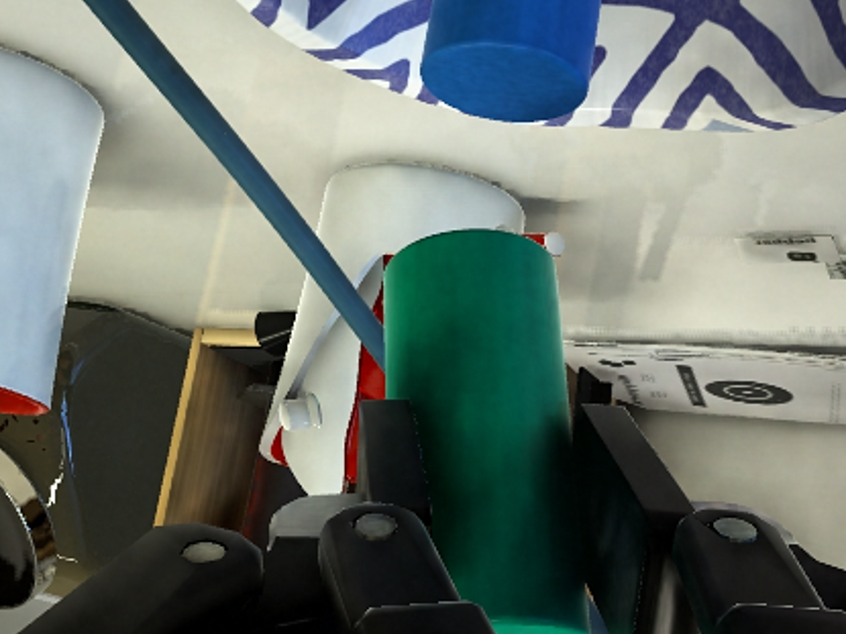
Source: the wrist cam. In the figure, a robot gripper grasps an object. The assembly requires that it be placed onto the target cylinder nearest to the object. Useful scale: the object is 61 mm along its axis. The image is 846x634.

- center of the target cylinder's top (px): (502, 88)
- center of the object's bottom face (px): (469, 270)
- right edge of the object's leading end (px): (554, 270)
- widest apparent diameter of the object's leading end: 172 px
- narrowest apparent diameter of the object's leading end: 83 px
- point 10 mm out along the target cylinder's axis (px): (493, 141)
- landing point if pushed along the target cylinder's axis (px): (500, 83)
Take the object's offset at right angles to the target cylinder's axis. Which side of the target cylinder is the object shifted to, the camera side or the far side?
The camera side, 1.8 mm.
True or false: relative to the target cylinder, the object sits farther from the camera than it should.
False
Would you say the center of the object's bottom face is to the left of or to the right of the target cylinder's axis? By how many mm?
left, 0.4 mm
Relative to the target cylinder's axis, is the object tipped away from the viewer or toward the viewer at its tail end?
toward
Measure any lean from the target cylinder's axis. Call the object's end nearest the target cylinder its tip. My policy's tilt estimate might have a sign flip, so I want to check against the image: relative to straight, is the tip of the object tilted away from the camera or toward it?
The tip is tilted away from the camera.
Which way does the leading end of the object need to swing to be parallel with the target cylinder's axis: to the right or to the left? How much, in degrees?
right, 11°
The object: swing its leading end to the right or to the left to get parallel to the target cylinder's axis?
right
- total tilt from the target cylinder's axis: 17°
